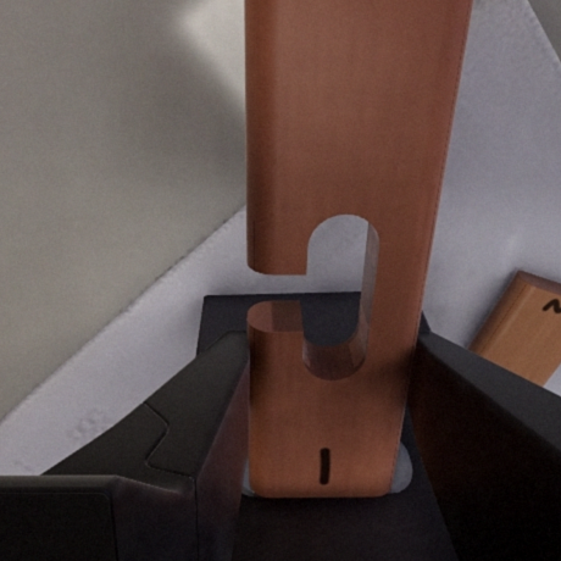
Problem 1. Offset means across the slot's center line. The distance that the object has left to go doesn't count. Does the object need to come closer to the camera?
No.
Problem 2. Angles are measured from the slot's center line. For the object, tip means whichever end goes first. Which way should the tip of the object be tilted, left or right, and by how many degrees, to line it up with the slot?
Right, 2 degrees
